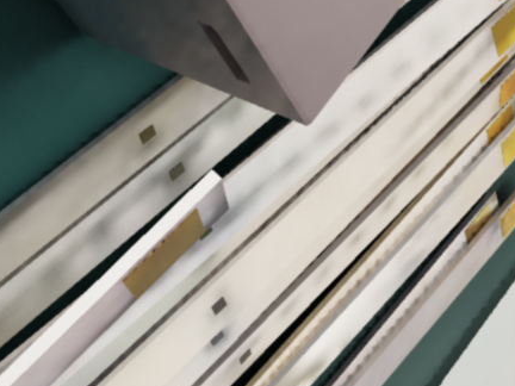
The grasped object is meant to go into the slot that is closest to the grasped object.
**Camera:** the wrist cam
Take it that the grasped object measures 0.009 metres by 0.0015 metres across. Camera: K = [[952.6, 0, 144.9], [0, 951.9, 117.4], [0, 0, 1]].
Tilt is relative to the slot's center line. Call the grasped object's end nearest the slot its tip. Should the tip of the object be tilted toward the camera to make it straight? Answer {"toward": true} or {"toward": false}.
{"toward": false}
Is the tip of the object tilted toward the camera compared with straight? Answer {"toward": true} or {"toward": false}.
{"toward": true}
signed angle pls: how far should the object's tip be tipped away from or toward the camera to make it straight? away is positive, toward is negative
+2°
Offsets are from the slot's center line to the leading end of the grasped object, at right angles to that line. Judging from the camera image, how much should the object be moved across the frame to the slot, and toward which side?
8.2 mm toward the left
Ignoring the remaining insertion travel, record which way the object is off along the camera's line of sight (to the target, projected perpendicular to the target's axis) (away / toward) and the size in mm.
Toward, 8.0 mm
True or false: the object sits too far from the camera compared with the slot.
False
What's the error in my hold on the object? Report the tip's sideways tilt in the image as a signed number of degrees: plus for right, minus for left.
8°
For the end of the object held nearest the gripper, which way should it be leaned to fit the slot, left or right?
right
